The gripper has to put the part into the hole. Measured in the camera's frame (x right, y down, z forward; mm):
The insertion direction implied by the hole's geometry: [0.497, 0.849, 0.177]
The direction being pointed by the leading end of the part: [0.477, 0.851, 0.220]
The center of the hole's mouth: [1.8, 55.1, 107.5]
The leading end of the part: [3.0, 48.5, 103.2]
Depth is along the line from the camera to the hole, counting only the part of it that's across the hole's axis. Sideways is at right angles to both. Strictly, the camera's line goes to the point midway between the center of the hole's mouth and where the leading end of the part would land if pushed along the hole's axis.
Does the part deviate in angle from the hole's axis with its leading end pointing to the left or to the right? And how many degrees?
0°
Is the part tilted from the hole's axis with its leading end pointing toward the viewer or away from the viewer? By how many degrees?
3° away
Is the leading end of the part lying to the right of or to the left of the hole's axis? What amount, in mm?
3 mm right
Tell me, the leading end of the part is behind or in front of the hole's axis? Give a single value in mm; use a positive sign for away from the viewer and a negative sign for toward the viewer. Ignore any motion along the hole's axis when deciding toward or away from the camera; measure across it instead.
-4
